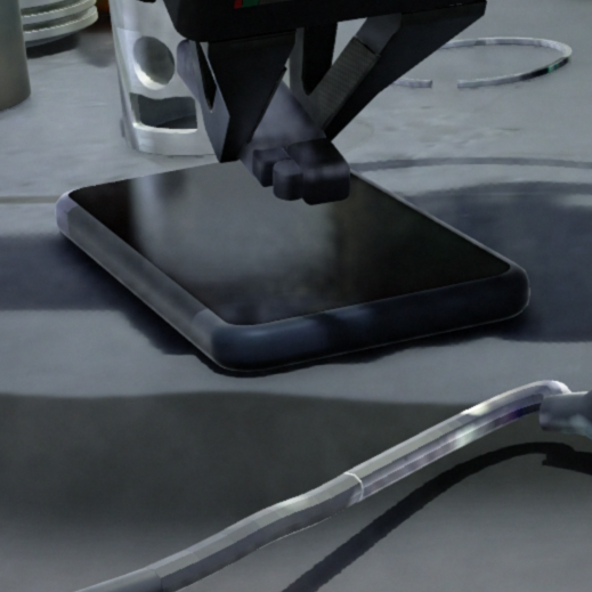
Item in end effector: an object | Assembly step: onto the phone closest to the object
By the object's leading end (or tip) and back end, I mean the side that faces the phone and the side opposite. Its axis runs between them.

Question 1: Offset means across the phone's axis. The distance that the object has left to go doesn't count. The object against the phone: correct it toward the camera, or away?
toward the camera
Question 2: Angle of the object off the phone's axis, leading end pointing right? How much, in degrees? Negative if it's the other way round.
-5
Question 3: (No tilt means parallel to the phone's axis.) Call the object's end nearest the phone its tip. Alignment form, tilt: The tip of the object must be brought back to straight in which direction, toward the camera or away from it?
The tip must be brought back 14° toward the camera.
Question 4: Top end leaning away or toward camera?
toward
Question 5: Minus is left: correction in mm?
1 mm
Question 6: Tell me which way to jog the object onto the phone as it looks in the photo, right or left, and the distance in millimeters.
Right, 1 millimeter
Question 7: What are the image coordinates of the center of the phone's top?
x=273, y=227
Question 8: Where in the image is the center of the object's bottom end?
x=259, y=136
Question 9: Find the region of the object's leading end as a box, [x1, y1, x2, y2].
[183, 66, 348, 207]
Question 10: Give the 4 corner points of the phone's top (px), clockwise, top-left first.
x=48, y=190, x=311, y=142, x=537, y=271, x=226, y=335
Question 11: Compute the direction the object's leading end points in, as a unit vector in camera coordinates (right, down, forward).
[-0.01, 0.85, 0.52]
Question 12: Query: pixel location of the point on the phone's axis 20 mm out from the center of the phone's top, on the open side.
x=264, y=149
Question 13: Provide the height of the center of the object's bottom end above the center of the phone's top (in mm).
22 mm
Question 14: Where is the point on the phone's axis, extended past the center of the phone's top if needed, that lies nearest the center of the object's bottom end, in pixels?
x=264, y=142
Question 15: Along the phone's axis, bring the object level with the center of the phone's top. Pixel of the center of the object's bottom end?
x=269, y=221
